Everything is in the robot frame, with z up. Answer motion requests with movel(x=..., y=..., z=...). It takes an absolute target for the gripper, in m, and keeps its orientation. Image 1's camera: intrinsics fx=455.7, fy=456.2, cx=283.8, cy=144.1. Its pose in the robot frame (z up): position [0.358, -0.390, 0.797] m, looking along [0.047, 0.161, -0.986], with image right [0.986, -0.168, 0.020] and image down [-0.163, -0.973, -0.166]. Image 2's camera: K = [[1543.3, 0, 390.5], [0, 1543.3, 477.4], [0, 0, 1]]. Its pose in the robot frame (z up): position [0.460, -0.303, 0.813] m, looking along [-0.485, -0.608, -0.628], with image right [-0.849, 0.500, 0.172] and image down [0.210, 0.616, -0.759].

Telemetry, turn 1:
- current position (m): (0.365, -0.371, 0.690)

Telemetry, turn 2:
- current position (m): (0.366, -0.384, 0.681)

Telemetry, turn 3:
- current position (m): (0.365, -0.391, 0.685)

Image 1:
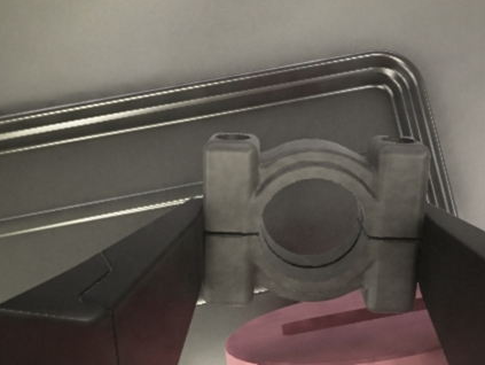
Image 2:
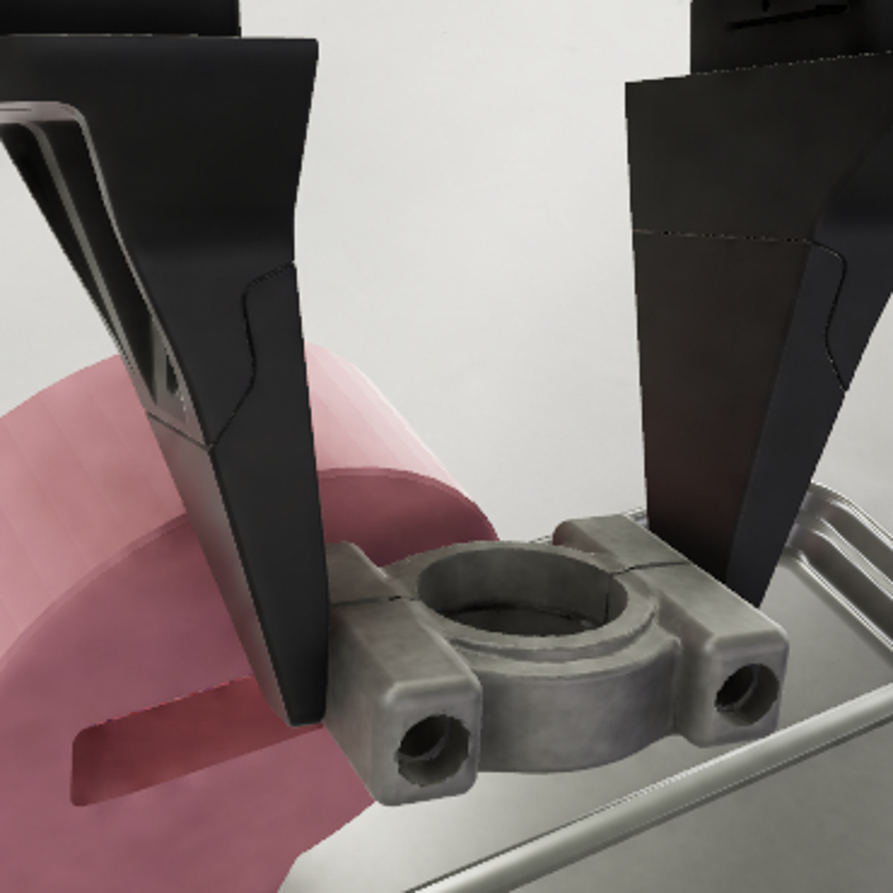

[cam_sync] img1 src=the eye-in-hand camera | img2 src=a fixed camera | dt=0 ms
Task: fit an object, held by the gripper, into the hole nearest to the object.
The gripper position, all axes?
(0.365, -0.391, 0.685)

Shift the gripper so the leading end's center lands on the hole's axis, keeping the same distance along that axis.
movel(x=0.383, y=-0.391, z=0.652)

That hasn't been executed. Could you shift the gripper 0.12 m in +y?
movel(x=0.365, y=-0.271, z=0.685)
